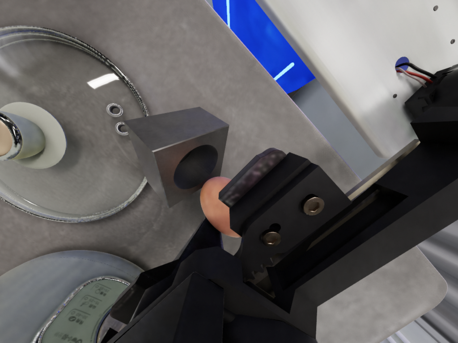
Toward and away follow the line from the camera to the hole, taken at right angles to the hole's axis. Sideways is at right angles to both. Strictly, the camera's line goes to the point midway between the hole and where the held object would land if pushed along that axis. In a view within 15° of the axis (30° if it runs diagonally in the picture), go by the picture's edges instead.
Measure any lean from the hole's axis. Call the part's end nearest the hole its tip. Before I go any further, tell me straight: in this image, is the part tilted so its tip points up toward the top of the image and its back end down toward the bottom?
Yes
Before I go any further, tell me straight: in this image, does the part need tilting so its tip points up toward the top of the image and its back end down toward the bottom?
No
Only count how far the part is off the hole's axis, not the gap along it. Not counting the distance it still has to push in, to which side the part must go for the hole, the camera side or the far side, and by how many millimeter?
To the camera side, 27.8 mm.
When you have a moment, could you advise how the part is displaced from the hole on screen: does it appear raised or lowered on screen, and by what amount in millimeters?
Lowered, 2.6 mm
